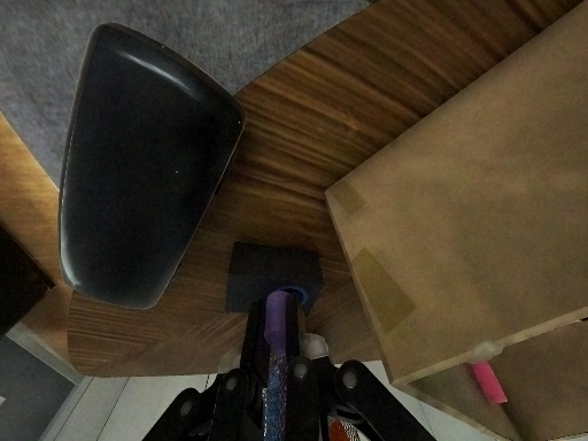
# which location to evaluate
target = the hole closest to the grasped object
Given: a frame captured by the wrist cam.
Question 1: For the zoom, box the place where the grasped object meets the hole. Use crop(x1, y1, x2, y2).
crop(200, 230, 330, 360)
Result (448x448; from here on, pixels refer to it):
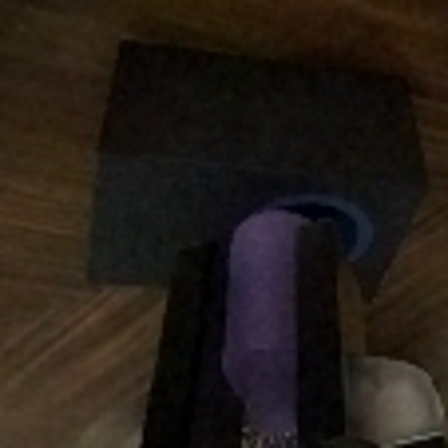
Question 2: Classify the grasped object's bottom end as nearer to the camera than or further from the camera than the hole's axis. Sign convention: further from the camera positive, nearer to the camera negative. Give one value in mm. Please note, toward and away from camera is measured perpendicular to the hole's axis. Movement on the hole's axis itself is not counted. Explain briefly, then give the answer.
Leading end at (277, 239), hole at (305, 237)
Gap along the axis ≈ 8.6 mm
Pushed straight in, it lands at (276, 201)
Its miss has a component of 38.3 px nearer to the camera
Scale that way ≈ 3.09 px/mm
Offset = 38.3 / 3.09 = 12.4 mm
So: -12.4
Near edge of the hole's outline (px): (304, 203)
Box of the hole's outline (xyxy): [251, 203, 359, 269]
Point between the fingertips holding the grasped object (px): (270, 268)
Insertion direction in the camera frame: [-0.07, -0.58, 0.81]
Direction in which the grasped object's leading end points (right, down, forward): [-0.04, -0.54, 0.84]
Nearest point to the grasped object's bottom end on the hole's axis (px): (307, 275)
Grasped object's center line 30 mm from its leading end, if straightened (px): (280, 407)
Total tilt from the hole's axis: 3°
